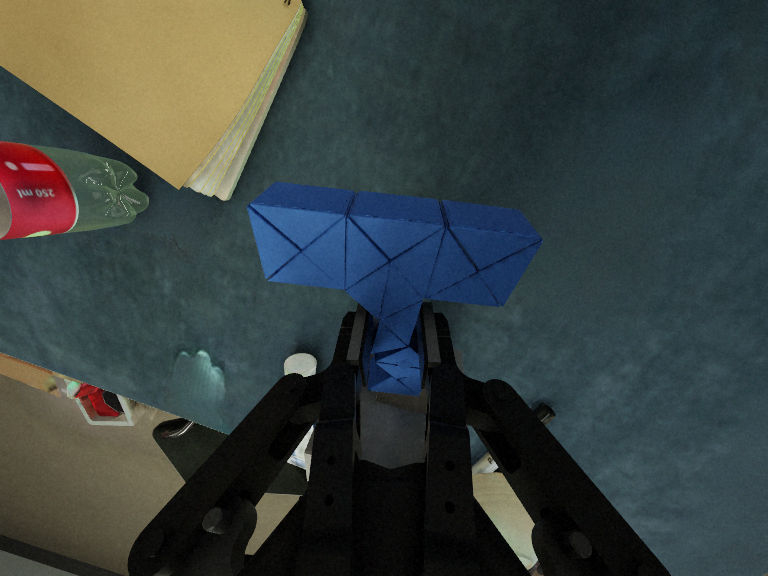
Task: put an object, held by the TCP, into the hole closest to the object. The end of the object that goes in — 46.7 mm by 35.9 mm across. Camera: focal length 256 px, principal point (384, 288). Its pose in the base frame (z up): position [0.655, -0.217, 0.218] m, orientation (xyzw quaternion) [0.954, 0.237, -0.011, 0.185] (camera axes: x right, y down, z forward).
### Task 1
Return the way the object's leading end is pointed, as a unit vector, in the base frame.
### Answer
[0.30, -0.89, -0.34]

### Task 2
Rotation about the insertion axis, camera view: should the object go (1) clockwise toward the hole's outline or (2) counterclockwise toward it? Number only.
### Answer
1

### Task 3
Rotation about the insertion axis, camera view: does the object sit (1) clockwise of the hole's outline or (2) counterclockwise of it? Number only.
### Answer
2

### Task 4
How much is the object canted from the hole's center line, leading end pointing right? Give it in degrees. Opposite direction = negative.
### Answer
1

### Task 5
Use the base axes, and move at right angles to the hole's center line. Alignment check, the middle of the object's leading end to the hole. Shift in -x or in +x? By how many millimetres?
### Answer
+x, 12 mm

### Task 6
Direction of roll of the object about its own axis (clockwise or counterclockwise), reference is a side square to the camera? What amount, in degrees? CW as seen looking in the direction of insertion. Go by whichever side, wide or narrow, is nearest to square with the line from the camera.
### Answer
counterclockwise, 10°

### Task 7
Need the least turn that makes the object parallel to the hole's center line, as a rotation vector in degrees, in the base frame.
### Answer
[-5, -1, -1]

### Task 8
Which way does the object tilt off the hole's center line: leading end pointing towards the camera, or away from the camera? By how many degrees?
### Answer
away, 6°

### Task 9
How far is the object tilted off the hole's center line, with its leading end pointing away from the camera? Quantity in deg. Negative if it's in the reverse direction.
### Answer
6
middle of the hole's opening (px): (410, 375)
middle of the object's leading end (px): (395, 362)
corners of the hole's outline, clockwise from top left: (388, 342), (439, 354), (438, 417), (375, 401)
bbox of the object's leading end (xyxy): [369, 334, 420, 397]
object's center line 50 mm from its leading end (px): (406, 314)
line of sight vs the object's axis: 33°
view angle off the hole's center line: 37°
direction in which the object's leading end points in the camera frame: [-0.09, 0.75, 0.66]
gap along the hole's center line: 7 mm
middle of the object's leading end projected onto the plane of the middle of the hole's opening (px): (394, 368)
